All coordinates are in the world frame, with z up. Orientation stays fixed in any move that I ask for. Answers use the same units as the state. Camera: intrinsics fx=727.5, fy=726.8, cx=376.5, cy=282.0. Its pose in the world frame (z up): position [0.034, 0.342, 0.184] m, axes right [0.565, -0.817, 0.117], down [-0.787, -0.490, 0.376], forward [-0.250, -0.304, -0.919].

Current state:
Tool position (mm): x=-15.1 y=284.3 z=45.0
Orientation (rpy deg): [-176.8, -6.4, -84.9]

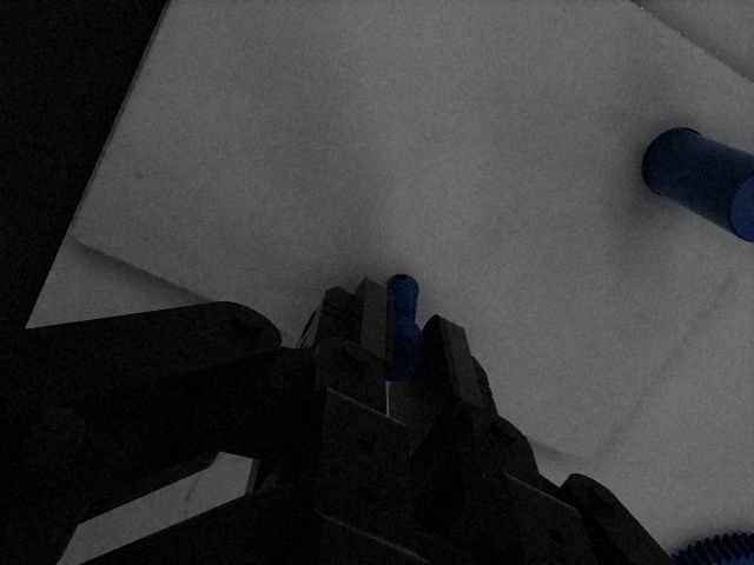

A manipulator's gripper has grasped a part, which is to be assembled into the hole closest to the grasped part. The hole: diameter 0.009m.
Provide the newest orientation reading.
[-176.8, -6.4, -84.9]
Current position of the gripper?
x=-15.1 y=284.3 z=45.0
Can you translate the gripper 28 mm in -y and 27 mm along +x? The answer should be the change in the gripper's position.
x=27.0 y=-28.0 z=0.0
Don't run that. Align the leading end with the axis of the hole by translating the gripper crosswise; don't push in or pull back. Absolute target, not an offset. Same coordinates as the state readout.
x=-15.1 y=284.3 z=45.0
